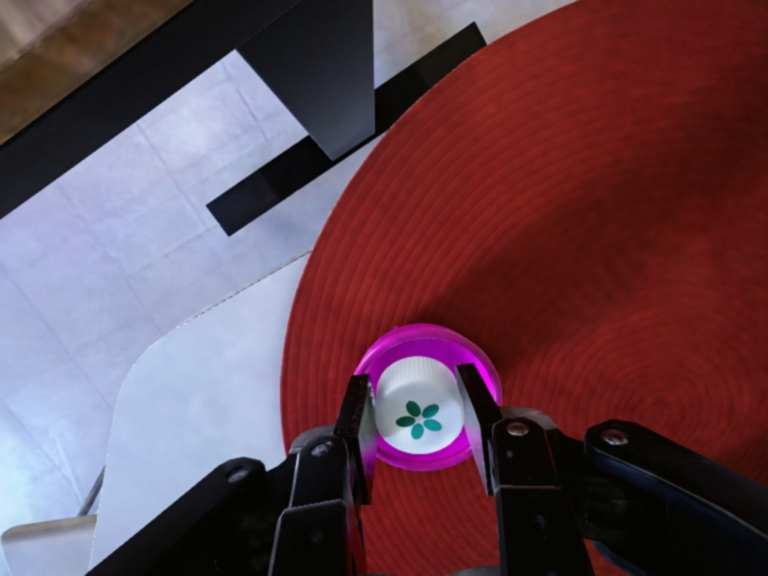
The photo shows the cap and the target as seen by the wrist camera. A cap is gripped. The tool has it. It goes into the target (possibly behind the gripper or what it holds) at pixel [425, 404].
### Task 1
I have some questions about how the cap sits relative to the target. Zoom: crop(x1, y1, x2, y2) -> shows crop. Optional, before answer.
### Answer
crop(280, 200, 630, 550)
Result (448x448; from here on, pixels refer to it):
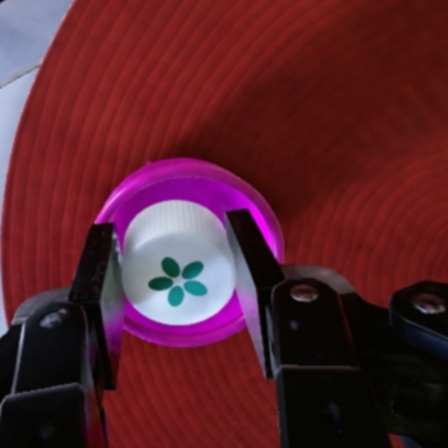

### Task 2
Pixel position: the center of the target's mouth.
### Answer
[186, 262]

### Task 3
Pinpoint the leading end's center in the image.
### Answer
[175, 244]

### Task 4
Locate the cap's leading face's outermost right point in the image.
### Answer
[226, 234]

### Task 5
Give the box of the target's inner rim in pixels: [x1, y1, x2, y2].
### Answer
[97, 176, 275, 340]

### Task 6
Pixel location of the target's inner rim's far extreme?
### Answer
[205, 338]

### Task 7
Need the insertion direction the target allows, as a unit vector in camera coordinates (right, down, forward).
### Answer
[-0.02, -0.21, 0.98]

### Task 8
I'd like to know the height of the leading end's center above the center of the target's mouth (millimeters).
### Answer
4.8

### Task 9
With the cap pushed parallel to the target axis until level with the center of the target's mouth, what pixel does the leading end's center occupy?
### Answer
[173, 236]

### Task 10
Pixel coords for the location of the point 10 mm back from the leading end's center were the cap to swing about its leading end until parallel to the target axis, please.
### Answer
[179, 262]

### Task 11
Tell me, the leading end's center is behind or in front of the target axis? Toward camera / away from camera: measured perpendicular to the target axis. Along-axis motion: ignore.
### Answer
in front

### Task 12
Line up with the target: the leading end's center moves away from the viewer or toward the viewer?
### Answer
away

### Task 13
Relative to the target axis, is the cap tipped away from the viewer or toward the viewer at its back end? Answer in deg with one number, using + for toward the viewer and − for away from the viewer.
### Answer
-6.5

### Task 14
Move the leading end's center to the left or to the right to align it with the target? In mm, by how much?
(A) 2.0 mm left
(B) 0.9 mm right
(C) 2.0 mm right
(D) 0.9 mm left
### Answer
C

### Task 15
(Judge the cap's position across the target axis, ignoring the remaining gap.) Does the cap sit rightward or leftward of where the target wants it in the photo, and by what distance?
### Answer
Leftward, 2.0 mm

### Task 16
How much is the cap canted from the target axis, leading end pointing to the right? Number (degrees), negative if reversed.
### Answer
4.3
